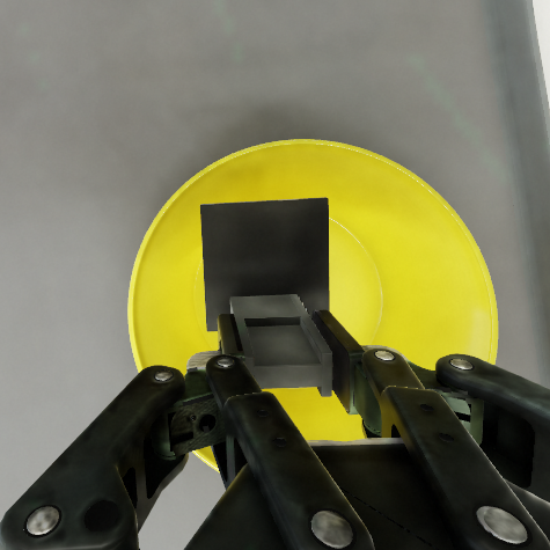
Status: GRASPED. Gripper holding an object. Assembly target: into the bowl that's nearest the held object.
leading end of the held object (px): (264, 263)
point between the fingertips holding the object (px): (272, 332)
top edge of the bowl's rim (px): (298, 144)
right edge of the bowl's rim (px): (493, 321)

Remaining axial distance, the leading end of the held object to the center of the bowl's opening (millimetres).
Can't tell exactly when looking along the axis: probably 0 to 19 mm. A side view would settle it.
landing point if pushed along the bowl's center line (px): (262, 261)
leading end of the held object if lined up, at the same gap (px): (305, 321)

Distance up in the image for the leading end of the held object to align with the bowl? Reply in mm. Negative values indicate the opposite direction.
-26.8

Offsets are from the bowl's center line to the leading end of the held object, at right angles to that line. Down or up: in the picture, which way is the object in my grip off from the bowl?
up

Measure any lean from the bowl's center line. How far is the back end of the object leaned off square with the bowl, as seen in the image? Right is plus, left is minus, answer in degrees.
6°

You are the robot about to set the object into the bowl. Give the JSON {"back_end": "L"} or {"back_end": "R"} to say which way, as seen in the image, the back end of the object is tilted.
{"back_end": "R"}

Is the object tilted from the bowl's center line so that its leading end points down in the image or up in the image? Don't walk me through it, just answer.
up

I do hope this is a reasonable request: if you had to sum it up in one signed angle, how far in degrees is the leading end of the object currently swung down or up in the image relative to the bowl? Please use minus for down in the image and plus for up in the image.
+16°
